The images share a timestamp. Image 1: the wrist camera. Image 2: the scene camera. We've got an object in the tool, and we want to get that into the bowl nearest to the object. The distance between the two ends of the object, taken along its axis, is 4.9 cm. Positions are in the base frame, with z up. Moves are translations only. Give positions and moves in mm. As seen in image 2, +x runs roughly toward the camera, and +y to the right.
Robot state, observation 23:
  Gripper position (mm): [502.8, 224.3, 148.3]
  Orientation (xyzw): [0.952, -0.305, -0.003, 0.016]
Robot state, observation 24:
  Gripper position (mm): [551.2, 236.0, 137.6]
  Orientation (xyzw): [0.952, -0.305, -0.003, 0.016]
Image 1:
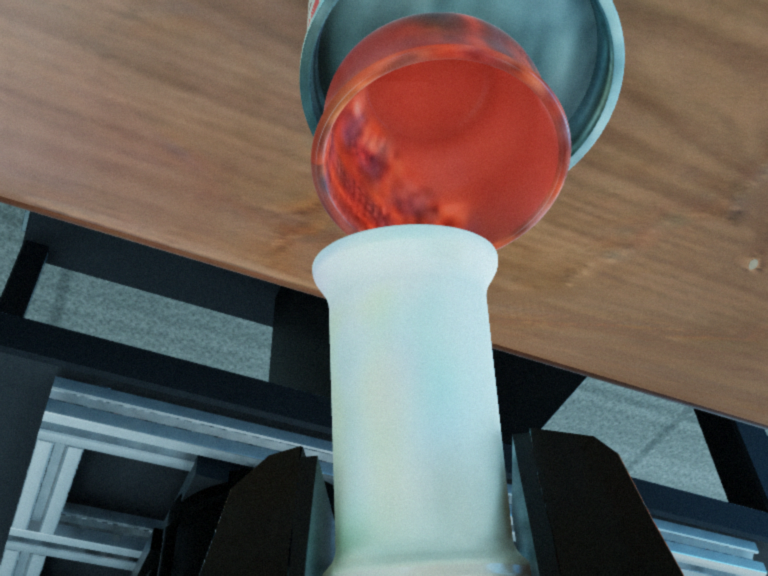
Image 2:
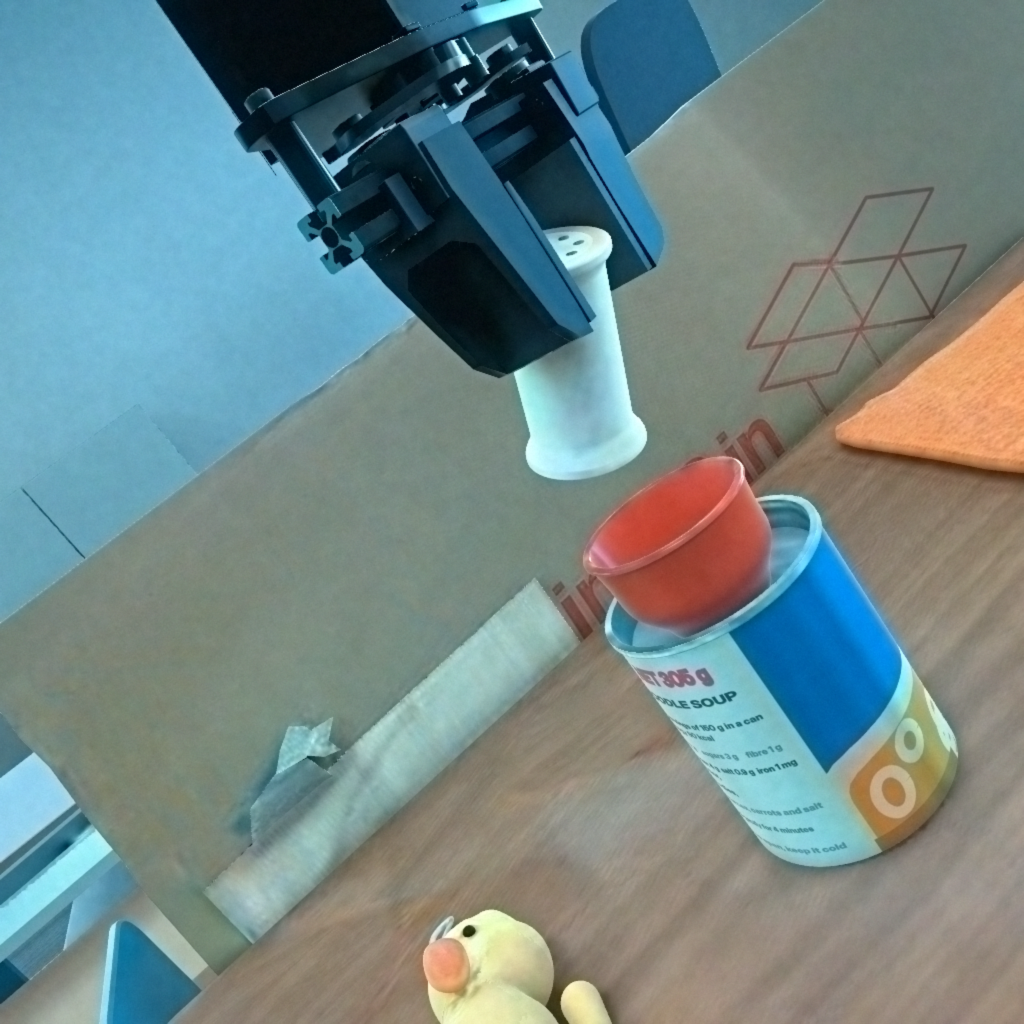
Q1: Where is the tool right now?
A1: [551.2, 236.0, 137.6]
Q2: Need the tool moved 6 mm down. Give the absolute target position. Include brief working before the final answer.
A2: Now at [551.2, 236.0, 137.6]
Move by [0.0, 0.0, -6.0]
x: 551.2 + 0.0 = 551.2
y: 236.0 + 0.0 = 236.0
z: 137.6 - 6.0 = 131.6
=> [551.2, 236.0, 131.6]
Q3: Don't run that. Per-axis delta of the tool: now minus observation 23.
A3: [48.4, 11.7, -10.7]
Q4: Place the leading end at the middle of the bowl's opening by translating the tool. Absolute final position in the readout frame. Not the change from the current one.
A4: [545.2, 241.3, 111.5]
